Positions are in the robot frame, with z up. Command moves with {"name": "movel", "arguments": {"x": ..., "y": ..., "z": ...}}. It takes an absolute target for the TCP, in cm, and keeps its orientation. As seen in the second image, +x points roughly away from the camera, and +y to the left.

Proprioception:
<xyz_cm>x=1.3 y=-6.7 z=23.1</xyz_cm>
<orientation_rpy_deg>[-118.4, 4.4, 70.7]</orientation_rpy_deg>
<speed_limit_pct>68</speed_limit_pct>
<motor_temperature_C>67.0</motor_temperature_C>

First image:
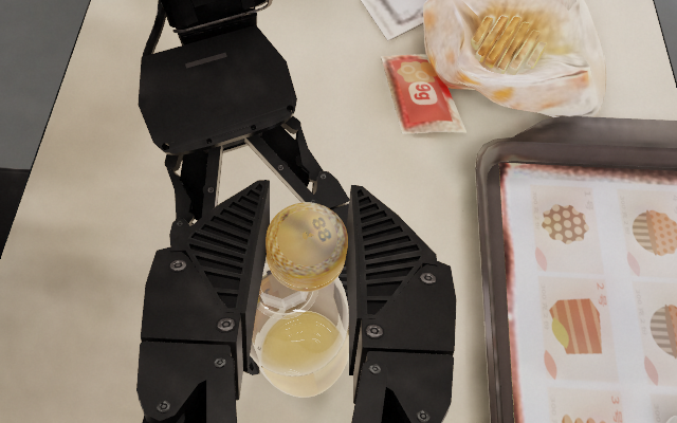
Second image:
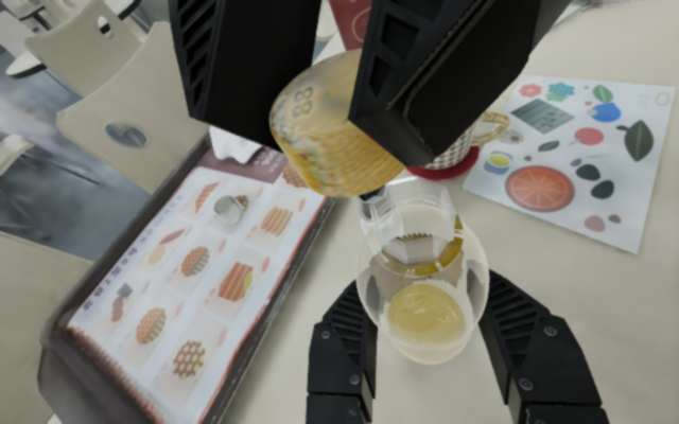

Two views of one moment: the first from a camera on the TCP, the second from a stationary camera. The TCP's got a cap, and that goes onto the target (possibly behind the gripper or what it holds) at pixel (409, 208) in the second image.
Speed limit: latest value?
68%
